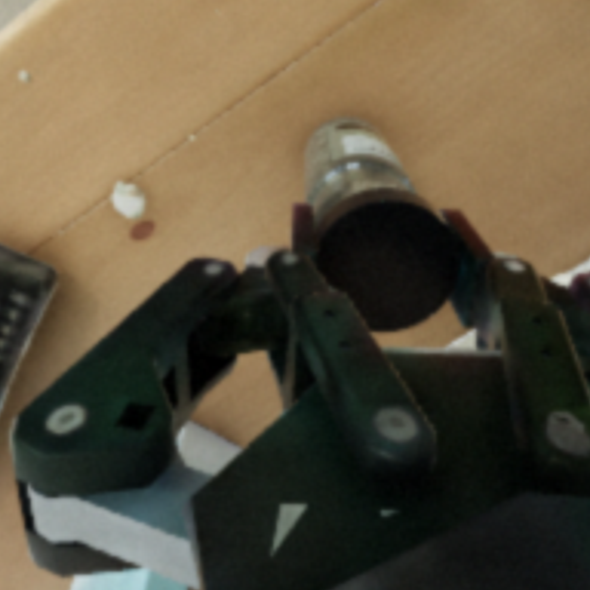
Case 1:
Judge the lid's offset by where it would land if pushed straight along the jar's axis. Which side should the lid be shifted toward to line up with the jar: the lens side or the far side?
the lens side
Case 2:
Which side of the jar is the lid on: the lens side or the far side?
the far side
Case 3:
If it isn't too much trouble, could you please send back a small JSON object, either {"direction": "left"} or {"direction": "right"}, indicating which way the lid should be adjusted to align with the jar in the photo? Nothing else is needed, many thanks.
{"direction": "left"}
